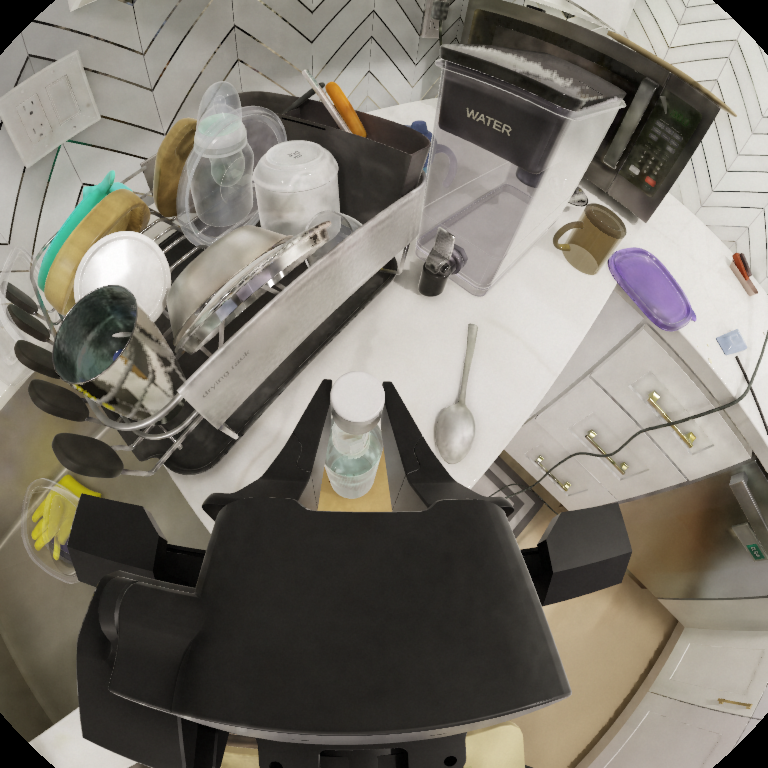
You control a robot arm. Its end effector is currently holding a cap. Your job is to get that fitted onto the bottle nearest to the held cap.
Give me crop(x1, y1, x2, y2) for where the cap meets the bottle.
crop(310, 350, 420, 460)
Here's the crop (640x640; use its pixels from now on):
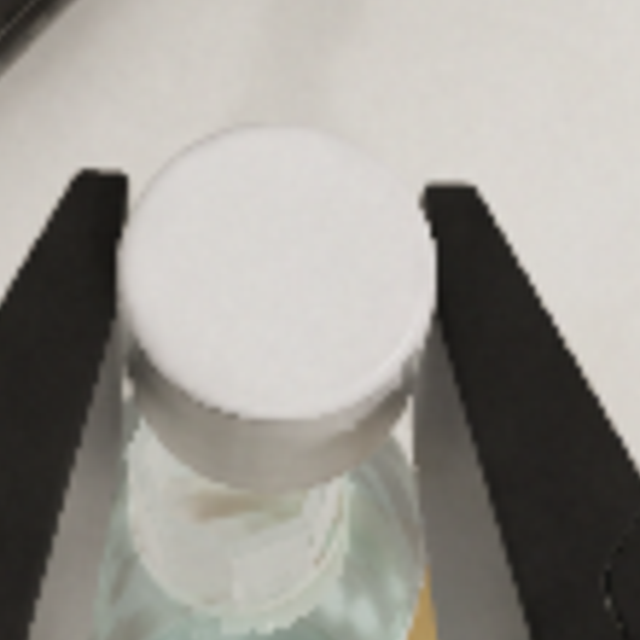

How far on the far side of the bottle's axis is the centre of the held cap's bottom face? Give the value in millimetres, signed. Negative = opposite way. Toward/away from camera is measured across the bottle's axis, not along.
5.0

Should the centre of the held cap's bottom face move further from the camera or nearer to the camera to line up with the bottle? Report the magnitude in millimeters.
nearer, 5.0 mm

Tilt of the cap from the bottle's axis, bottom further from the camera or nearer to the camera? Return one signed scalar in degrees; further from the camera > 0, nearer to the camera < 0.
4

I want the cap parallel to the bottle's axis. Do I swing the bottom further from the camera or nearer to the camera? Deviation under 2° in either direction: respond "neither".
nearer

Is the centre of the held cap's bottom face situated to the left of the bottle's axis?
no
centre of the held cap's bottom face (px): (271, 353)
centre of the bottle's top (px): (234, 454)
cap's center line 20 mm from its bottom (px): (277, 268)
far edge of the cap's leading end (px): (271, 218)
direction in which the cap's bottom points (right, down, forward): [-0.09, 0.37, 0.92]
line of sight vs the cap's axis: 17°
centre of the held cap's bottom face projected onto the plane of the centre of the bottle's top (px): (270, 397)
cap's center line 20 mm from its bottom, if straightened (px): (274, 252)
